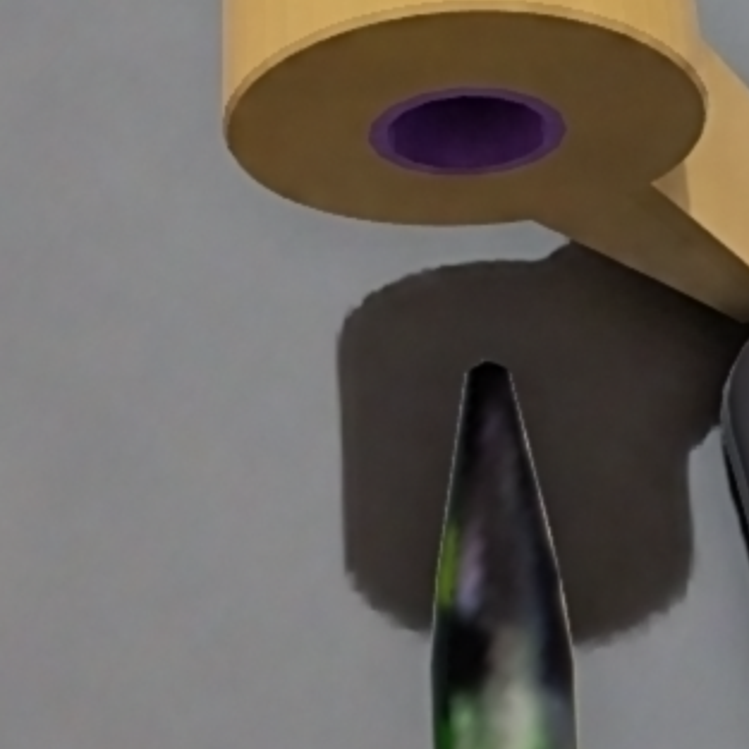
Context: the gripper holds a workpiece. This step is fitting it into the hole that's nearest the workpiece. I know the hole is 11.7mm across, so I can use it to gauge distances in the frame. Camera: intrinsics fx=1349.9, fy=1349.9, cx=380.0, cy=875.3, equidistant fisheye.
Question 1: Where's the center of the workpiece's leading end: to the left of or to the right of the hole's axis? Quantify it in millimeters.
right, 0.4 mm
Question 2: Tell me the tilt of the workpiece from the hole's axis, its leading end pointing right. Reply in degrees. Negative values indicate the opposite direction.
0
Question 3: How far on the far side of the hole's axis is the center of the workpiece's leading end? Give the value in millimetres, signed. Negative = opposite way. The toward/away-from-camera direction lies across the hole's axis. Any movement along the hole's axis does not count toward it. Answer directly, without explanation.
-3.1
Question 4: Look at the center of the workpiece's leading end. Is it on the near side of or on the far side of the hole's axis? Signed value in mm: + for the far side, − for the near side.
-3.1
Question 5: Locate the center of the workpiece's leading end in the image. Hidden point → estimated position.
x=486, y=358
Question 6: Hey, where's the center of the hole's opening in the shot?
x=467, y=134
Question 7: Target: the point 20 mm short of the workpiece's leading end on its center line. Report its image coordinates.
x=501, y=649
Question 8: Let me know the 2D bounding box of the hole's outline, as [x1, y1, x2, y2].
[386, 96, 547, 168]
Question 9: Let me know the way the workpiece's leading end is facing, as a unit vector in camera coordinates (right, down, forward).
[-0.04, -1.00, -0.06]
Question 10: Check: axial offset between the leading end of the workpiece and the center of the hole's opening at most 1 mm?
no
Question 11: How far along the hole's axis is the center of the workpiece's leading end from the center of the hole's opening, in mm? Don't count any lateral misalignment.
19.0 mm
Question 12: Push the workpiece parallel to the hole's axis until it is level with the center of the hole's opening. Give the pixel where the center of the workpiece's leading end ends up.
x=471, y=114
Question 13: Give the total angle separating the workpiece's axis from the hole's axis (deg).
0°
